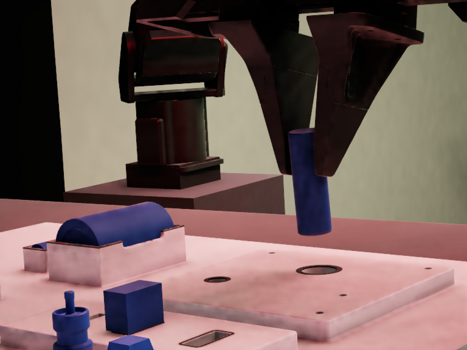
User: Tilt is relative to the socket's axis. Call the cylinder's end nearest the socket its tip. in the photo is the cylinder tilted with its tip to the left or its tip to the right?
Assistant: right

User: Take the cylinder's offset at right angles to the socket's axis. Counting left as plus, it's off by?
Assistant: 1.1 mm

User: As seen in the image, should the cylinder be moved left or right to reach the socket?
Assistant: Right

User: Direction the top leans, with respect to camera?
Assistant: Toward the camera.

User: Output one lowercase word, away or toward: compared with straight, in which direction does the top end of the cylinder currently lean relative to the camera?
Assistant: toward

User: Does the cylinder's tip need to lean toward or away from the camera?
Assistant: It needs to lean toward the camera.
